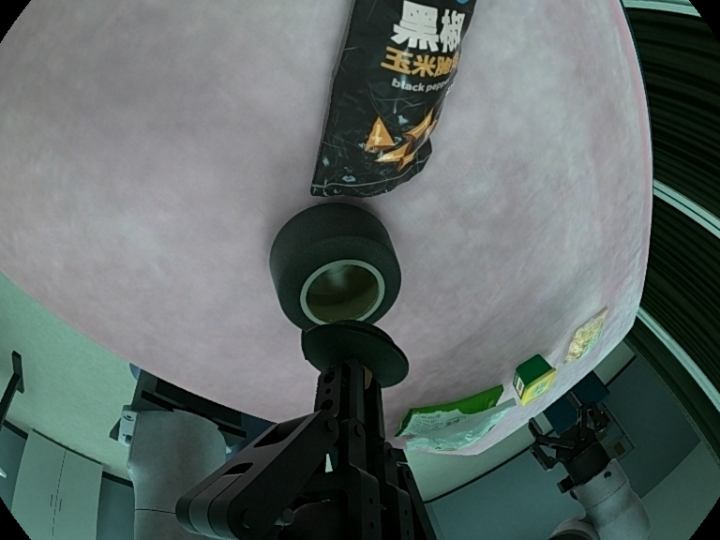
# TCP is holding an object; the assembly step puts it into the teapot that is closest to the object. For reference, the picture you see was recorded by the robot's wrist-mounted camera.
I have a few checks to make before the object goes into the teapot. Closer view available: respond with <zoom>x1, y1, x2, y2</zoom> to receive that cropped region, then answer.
<zoom>280, 230, 440, 390</zoom>
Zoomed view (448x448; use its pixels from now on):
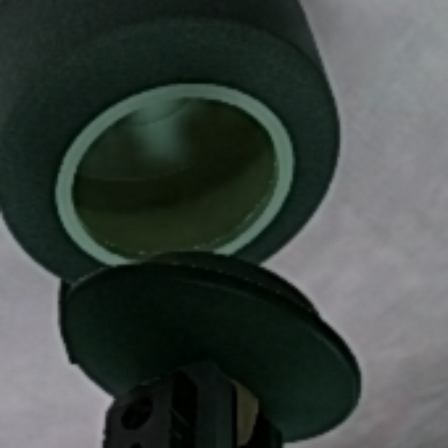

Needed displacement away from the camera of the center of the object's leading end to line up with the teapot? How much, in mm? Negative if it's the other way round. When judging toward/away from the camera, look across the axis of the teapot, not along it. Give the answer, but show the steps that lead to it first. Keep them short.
Leading end at (221, 317), teapot at (177, 187)
Gap along the axis ≈ 42.2 mm
Pushed straight in, it lands at (178, 187)
Its miss has a component of 0.3 px further from the camera
Scale that way ≈ 3.15 px/mm
Offset = 0.3 / 3.15 = 0.1 mm
Answer: -0.1

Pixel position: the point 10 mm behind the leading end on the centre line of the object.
(208, 357)

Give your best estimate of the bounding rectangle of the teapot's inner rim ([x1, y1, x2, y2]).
[72, 98, 279, 263]

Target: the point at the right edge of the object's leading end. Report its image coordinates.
(324, 325)

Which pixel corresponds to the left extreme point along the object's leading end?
(126, 307)

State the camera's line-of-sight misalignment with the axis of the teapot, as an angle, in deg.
41

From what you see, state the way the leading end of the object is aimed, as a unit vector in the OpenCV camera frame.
[0.25, -0.64, 0.73]

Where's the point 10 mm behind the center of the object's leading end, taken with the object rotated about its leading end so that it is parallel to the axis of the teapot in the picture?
(234, 354)

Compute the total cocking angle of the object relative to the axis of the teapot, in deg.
30
